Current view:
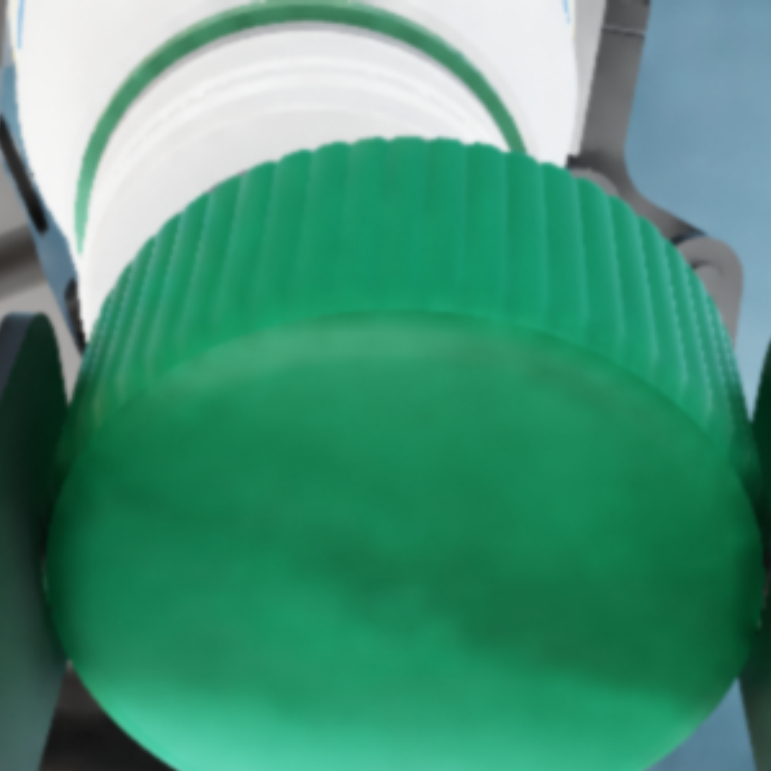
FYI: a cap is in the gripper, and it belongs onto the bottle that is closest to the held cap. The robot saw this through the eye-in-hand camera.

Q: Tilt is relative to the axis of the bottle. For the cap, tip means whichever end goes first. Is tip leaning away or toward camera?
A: toward
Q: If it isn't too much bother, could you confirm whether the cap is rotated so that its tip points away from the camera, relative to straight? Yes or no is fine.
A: No
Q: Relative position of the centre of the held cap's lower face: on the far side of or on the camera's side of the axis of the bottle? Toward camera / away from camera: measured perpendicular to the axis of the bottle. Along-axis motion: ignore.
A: Camera's side
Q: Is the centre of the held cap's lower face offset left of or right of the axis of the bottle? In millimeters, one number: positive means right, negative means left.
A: 5.7
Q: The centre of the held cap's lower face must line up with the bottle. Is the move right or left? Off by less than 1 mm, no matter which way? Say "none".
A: Left
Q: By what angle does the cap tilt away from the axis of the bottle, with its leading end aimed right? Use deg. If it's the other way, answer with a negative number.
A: 6
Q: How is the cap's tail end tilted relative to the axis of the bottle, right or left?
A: Left
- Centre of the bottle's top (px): [314, 320]
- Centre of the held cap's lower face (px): [408, 433]
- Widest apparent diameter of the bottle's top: 459 px
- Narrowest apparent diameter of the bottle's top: 402 px
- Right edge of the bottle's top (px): [543, 297]
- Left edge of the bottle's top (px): [85, 344]
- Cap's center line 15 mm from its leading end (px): [403, 593]
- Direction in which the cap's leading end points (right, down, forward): [0.03, -0.65, 0.76]
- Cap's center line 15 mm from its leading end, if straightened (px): [430, 581]
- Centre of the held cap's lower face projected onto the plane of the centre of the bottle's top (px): [387, 288]
